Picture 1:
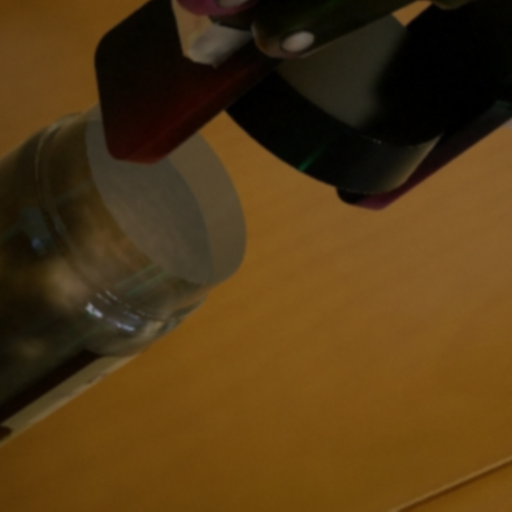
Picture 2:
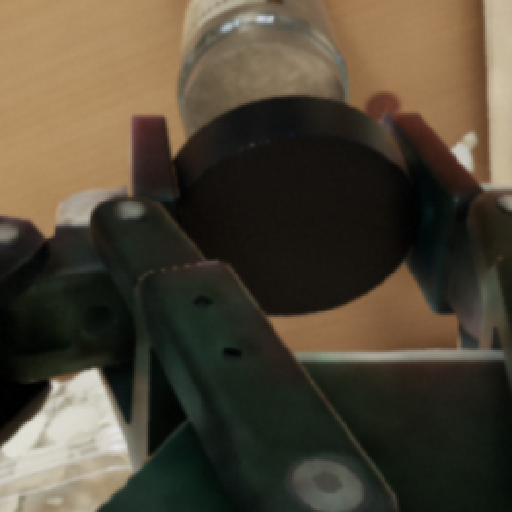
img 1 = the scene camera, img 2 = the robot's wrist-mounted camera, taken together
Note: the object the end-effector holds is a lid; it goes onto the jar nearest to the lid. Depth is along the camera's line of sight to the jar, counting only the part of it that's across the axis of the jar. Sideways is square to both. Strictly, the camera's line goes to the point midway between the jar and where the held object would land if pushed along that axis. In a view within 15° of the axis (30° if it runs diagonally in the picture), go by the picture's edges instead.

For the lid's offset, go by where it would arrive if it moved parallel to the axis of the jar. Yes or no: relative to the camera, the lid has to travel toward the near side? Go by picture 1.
No

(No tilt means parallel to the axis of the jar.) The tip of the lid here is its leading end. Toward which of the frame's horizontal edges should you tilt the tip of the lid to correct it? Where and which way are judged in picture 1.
Toward the top edge

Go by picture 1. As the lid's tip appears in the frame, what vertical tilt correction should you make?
Tip tilted up
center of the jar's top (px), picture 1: [167, 187]
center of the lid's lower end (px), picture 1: [298, 92]
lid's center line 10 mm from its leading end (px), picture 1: [334, 48]
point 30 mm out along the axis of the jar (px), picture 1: [298, 95]
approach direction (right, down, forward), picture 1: [-0.70, 0.48, 0.53]
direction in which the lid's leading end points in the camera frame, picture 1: [-0.56, 0.67, 0.48]
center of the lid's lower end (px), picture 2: [283, 191]
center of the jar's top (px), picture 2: [265, 120]
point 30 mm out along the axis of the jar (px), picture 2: [273, 190]
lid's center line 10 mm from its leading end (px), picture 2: [292, 231]
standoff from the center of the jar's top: 31.5 mm
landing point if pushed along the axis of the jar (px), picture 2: [273, 117]
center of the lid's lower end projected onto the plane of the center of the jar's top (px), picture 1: [160, 188]

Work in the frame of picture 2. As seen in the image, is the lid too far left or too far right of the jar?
Too far right

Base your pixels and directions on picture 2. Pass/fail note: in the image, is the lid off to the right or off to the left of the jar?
Off to the right
